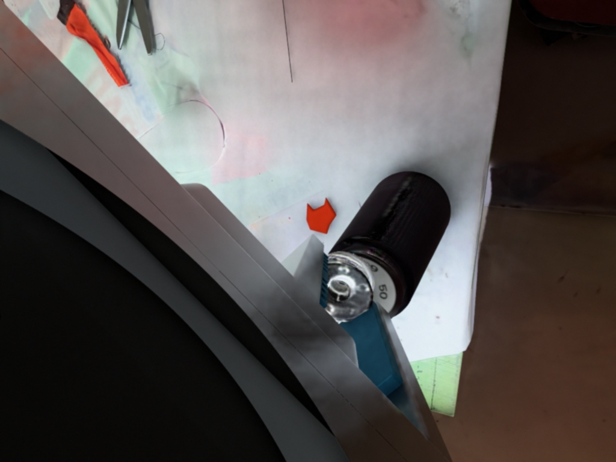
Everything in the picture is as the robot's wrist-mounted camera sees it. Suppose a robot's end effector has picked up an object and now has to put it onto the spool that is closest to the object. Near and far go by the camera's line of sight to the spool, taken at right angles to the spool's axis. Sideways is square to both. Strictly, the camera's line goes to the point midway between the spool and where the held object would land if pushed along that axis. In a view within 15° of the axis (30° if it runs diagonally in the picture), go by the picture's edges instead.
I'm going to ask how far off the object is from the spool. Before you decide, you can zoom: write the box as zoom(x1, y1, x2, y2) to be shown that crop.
zoom(240, 180, 440, 380)
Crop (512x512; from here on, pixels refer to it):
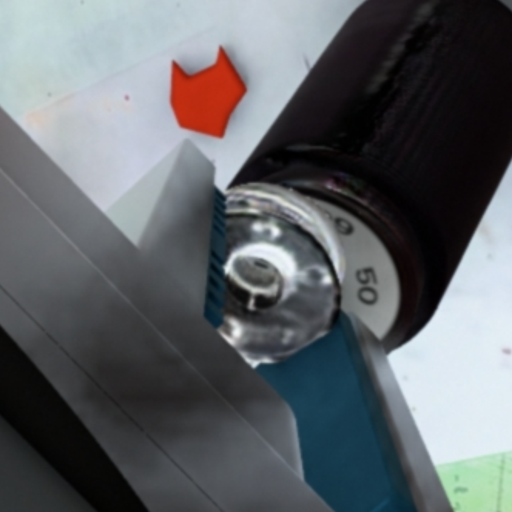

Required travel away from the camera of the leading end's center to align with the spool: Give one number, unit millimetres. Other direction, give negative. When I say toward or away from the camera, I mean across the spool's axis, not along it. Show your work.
Leading end at (267, 251), spool at (308, 281)
Gap along the axis ≈ 12.3 mm
Pushed straight on, it lands at (294, 215)
Its miss has a component of 47.2 px toward the camera
Scale that way ≈ 5.73 px/mm
Offset = 47.2 / 5.73 = 8.2 mm
So: 8.2

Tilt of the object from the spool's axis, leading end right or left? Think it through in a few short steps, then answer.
Leading end at (267, 251)
10 mm back along its center line: (252, 291)
If it were straight, that would be at (241, 286)
The difference has a component of 11.4 px right
At about 8.06 px/mm, that's 11.4 / 8.06 = 1.4 mm
Its back end leans asin(1.4 / 10) = 8° that way, so its leading end points left
So: left

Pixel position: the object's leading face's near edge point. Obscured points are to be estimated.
(305, 193)

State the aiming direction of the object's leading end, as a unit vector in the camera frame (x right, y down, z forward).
[0.28, -0.38, 0.88]

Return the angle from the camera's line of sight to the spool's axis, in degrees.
33°
